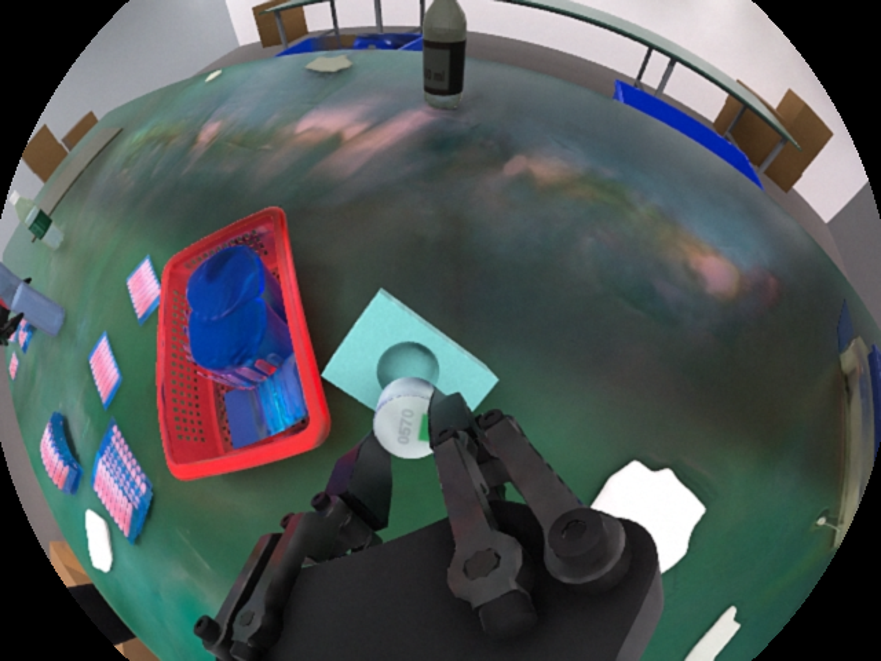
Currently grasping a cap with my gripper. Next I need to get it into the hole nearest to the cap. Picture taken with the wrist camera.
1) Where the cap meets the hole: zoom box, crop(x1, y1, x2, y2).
crop(330, 300, 480, 450)
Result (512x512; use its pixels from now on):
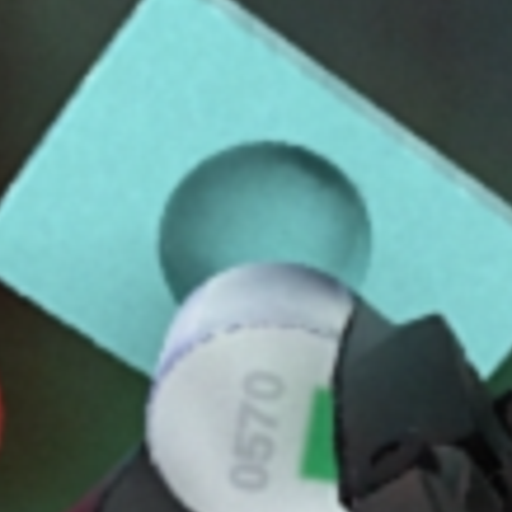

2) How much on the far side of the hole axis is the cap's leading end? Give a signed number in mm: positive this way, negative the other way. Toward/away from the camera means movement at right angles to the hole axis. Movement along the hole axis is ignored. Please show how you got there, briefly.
Leading end at (276, 366), hole at (265, 246)
Gap along the axis ≈ 24.3 mm
Pushed straight in, it lands at (265, 300)
Its miss has a component of 53.5 px to the far side
Scale that way ≈ 5.73 px/mm
Offset = 53.5 / 5.73 = 9.3 mm
Answer: 9.3

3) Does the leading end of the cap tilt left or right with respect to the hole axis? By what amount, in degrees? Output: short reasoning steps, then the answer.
Leading end at (276, 366)
20 mm back along its center line: (270, 432)
If it were straight, that would be at (288, 437)
The difference has a component of 16.7 px left
At about 8.01 px/mm, that's 16.7 / 8.01 = 2.1 mm
Its tail end leans asin(2.1 / 20) = 6° that way, so its leading end points right
Answer: 6 deg right
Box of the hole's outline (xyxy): [157, 141, 372, 344]
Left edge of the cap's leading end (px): (165, 378)
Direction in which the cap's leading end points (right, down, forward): [-0.05, -0.18, 0.98]
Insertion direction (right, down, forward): [-0.16, -0.22, 0.96]
